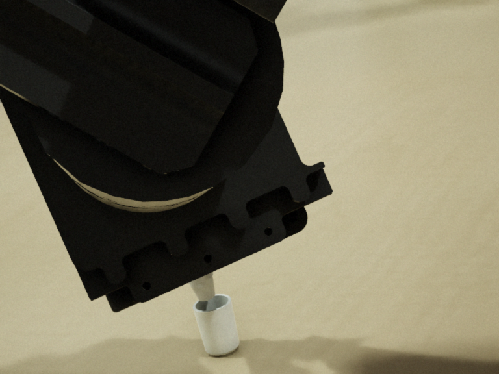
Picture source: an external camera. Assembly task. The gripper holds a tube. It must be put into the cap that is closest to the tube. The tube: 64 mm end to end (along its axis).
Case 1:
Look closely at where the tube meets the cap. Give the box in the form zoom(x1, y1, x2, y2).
zoom(160, 240, 260, 340)
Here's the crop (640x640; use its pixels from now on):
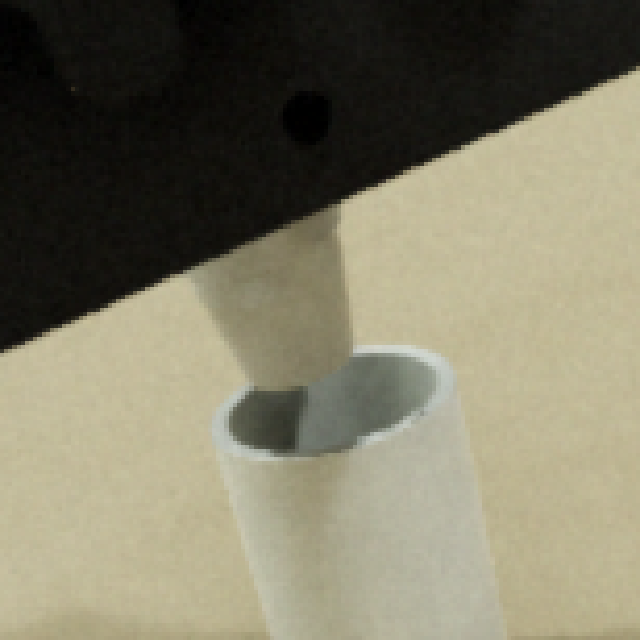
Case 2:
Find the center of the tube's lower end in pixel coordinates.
x=303, y=367
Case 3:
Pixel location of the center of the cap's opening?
x=332, y=401
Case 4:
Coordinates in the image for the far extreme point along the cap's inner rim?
x=322, y=360
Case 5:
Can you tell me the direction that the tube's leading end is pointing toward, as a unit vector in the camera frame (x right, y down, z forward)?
[0.28, 0.89, 0.37]
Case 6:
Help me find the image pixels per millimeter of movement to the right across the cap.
16.8
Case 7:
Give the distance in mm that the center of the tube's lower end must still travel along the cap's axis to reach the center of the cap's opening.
3.0 mm
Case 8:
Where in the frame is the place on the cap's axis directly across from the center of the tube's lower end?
x=321, y=356
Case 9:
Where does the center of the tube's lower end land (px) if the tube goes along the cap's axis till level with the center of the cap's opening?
x=314, y=413
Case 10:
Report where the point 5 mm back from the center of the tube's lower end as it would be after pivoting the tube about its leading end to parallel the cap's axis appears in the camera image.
x=285, y=291
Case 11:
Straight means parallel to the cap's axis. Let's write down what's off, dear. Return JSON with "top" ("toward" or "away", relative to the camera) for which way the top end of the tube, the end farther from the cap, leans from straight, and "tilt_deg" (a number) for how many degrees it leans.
{"top": "toward", "tilt_deg": 3}
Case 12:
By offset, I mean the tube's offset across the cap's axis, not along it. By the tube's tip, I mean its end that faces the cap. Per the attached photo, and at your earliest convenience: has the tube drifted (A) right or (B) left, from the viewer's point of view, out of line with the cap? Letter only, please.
B
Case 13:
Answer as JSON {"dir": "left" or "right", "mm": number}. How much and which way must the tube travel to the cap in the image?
{"dir": "right", "mm": 1.2}
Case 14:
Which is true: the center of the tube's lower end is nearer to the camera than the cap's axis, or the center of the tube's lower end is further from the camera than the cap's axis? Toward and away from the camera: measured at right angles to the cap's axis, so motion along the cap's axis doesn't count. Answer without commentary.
nearer
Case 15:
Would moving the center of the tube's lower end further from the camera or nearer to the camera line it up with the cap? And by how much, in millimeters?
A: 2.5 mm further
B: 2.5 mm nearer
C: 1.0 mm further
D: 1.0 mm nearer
C
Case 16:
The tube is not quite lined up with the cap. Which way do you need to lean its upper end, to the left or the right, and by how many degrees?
To the right, 5°
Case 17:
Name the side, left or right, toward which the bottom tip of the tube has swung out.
right
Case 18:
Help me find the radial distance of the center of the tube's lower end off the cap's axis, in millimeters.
1.6
